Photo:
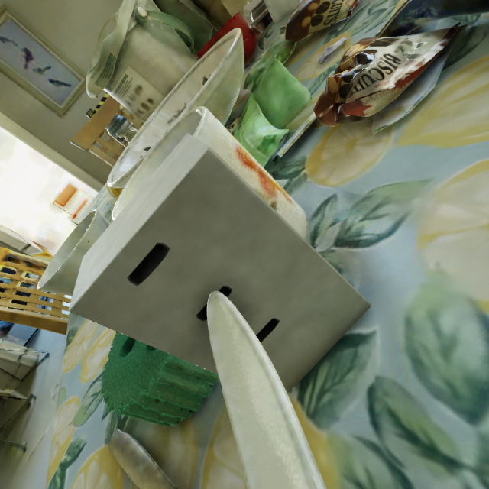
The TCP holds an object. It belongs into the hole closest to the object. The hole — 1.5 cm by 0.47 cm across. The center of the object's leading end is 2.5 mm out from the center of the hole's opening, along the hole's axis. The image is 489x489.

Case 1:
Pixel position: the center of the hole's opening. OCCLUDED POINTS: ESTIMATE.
[214, 303]

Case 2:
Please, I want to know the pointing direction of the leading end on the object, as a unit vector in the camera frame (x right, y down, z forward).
[-0.32, -0.45, 0.84]

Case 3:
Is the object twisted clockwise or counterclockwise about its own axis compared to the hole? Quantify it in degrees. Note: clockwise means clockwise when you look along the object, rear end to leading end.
Clockwise, 6 deg

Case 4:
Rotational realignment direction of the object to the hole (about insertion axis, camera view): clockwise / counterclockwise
counterclockwise

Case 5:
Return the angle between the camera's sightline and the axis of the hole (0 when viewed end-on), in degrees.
39 deg

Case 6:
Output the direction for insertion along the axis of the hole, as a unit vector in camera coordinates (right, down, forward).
[-0.33, -0.42, 0.84]

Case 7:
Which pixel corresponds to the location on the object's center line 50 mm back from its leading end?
[269, 437]

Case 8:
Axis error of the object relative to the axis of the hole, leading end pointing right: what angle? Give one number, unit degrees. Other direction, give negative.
1

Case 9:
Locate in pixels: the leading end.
[212, 293]

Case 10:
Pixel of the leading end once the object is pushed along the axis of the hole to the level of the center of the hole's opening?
[210, 289]

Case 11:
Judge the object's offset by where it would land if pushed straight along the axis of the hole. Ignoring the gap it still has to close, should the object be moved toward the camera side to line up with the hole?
No

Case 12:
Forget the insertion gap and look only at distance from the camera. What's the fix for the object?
Move it away from the camera.
